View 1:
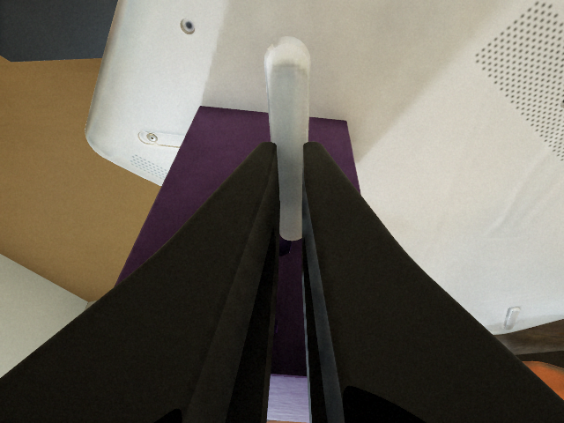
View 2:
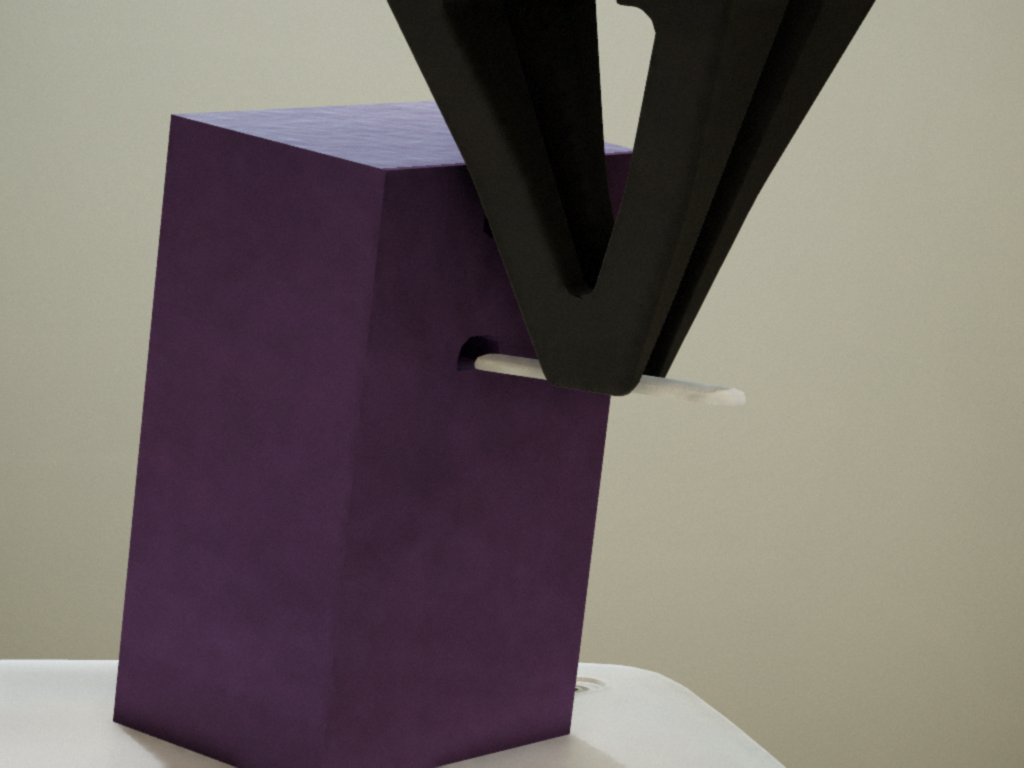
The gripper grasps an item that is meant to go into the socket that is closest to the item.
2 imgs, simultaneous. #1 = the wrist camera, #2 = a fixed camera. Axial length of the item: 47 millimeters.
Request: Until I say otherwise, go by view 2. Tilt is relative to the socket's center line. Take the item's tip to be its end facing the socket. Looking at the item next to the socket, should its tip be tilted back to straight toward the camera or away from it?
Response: Its tip should be tilted back away from the camera.

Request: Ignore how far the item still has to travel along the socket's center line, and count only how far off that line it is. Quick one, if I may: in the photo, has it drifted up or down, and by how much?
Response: Down, 1.1 mm

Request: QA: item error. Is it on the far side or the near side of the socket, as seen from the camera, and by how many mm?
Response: Near side, 4.3 mm

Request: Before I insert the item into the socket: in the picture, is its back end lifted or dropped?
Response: Lifted

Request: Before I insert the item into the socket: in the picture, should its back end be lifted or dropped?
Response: Dropped
